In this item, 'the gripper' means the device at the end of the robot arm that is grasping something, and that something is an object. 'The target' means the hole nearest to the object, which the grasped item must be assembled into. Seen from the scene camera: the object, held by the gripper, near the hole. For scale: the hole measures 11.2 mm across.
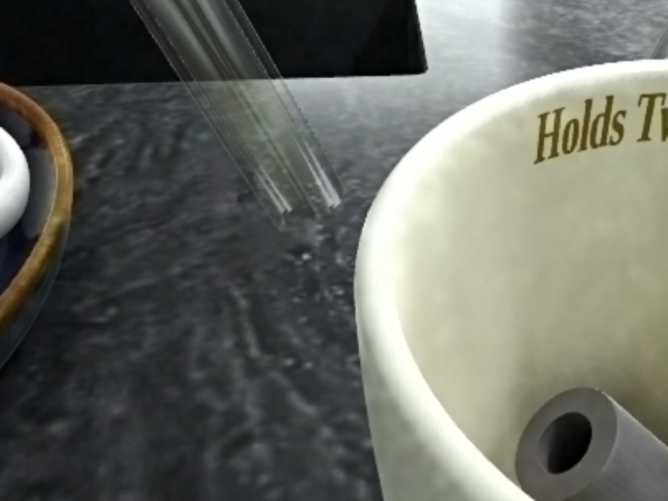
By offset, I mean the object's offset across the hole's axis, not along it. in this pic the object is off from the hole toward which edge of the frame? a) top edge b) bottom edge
a
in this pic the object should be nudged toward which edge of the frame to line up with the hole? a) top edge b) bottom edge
b
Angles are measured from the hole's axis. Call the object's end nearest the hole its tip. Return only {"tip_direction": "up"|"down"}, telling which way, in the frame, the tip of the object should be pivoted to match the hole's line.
{"tip_direction": "up"}
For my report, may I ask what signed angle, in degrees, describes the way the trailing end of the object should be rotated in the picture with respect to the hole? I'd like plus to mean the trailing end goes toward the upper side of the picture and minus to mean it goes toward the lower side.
-18°
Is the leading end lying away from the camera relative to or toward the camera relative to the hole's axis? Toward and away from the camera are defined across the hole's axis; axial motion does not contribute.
toward
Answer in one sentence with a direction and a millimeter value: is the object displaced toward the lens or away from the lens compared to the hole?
It is displaced 2 mm toward the lens.
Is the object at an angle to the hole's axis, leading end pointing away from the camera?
yes
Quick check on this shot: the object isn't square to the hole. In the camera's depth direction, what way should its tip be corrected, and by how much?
Toward the camera, 4°
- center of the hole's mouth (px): [563, 442]
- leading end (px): [311, 209]
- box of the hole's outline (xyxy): [537, 412, 592, 473]
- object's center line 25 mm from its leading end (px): [203, 30]
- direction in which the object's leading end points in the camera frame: [0.41, 0.78, 0.47]
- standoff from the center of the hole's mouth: 60 mm
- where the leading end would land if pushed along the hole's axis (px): [585, 431]
